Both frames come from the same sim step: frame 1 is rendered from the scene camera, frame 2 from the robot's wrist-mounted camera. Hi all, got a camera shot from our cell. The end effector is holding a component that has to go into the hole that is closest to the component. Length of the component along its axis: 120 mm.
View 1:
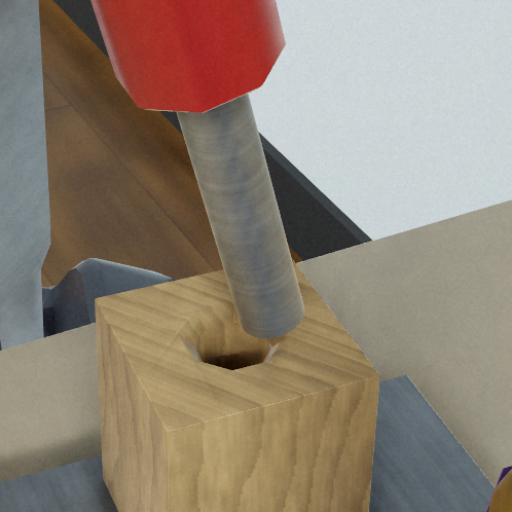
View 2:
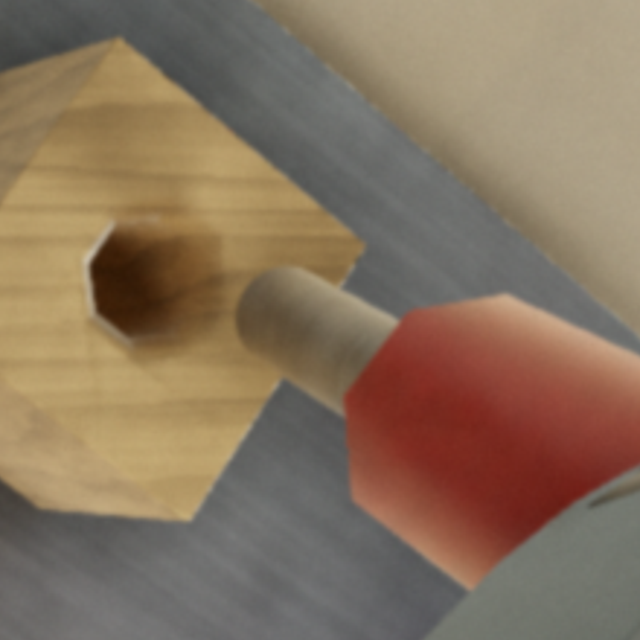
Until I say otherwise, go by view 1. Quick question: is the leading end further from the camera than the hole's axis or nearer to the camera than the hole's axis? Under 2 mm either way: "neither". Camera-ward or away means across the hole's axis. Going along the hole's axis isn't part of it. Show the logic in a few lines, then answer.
View 1: leading end at (273, 317), hole at (233, 335)
View 2: leading end at (281, 314), hole at (154, 278)
Let g be the gap along the axis, d the offset away from view 1's camera, and s the offset to the right in view 1
s ≈ 5.2 mm
In view 1 it looks 2.3 mm out along the axis: 0.79 g + 0.61 d - 0.01 s = 2.3
In view 2 it looks 4.1 mm across the axis (down is positive): -0.91 d - 0.41 s = 4.1
Solving: g = 8.3 mm, d = -6.8 mm
Answer: Nearer
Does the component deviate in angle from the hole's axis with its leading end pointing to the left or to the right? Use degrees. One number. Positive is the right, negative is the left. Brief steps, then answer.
Leading end at (273, 317)
30 mm back along its center line: (222, 137)
If it were straight, that would be at (279, 114)
The difference has a component of 57.1 px to the left
At about 8.53 px/mm, that's 57.1 / 8.53 = 6.7 mm
Its back end leans asin(6.7 / 30) = 13° that way, so its leading end points to the right
Answer: 13
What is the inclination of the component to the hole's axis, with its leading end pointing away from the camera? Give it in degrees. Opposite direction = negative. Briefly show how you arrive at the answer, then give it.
If it were straight, the component would be seen about 53° from end-on
It's seen about 46° from end-on
Its back end leans 53 - 46 = 7° nearer to the camera, so its leading end points further from the camera
Answer: 7
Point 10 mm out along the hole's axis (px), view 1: (233, 275)
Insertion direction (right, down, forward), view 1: [-0.03, 0.85, 0.53]
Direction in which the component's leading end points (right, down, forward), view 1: [0.19, 0.76, 0.62]
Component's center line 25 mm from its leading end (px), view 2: (386, 377)
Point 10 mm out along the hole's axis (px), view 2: (203, 273)
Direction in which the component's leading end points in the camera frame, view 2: [-0.37, -0.13, 0.92]
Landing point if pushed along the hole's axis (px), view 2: (238, 317)
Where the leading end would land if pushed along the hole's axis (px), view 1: (271, 368)
